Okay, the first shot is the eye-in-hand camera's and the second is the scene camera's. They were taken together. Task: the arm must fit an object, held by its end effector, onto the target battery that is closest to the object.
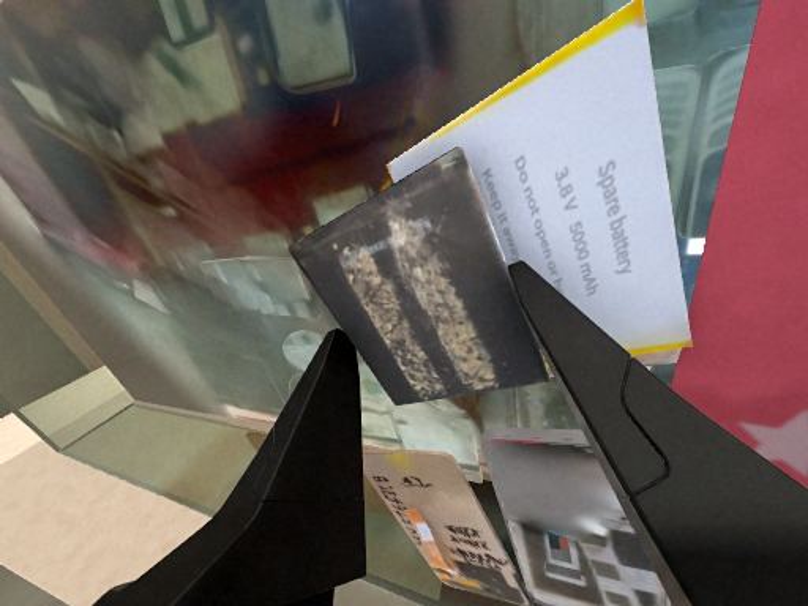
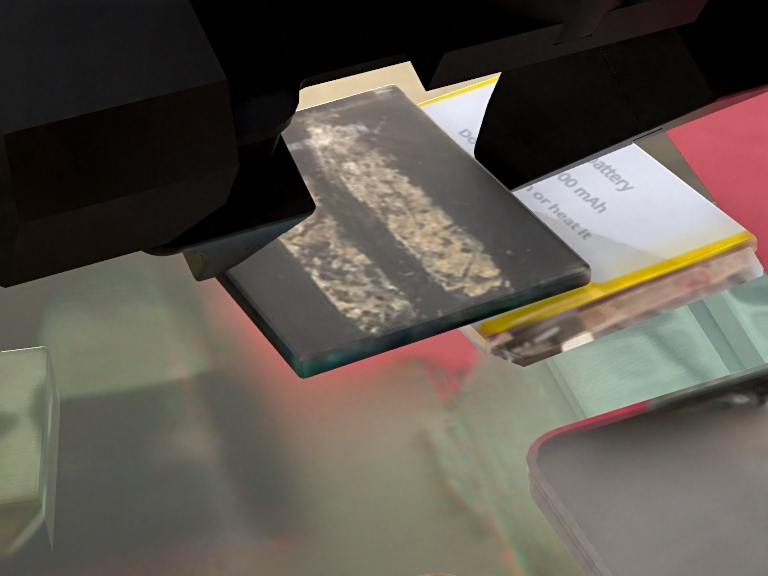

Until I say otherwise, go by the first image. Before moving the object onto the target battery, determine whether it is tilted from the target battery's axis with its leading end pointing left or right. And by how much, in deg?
left, 4°
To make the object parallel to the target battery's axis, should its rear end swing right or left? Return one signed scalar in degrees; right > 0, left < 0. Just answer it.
-4
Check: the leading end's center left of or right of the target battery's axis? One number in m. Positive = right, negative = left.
-0.0286
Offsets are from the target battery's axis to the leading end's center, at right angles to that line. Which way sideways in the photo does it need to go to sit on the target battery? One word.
right
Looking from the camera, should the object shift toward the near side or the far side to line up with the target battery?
Near side
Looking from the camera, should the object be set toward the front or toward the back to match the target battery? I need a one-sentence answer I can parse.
It should be set toward the front.
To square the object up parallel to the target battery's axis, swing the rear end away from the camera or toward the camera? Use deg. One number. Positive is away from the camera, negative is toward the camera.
-1
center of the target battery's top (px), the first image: (534, 252)
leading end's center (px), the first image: (420, 308)
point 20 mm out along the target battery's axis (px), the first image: (542, 279)
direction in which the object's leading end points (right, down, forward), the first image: [0.25, -0.48, 0.84]
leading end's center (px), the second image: (351, 228)
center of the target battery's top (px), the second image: (511, 188)
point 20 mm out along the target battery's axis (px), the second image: (506, 101)
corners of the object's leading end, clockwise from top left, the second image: (126, 175), (393, 98), (593, 285), (301, 384)
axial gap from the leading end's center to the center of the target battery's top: 0.0065 m
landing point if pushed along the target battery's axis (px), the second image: (354, 257)
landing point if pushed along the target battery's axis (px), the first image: (425, 299)
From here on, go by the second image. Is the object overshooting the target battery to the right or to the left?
left
